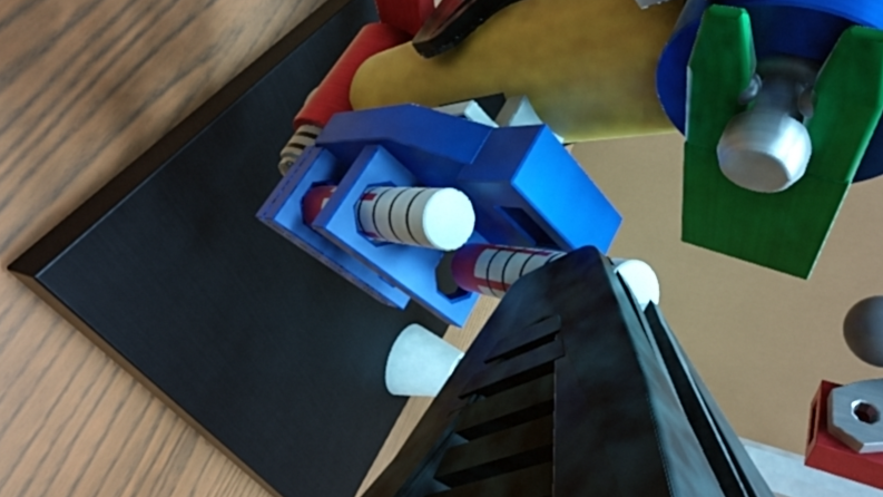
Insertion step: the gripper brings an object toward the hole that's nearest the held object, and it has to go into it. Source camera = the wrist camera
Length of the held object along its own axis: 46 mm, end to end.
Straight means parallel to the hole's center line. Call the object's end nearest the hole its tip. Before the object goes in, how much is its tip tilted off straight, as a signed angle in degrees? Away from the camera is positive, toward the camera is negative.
+11°
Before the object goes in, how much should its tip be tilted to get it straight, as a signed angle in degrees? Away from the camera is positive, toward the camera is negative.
-11°
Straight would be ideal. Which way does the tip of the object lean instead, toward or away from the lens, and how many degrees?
Away from the lens, 11°
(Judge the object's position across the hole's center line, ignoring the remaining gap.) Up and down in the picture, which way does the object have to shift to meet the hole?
Down
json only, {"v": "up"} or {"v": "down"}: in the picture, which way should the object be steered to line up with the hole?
{"v": "down"}
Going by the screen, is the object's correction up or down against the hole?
The correction is down on the screen.
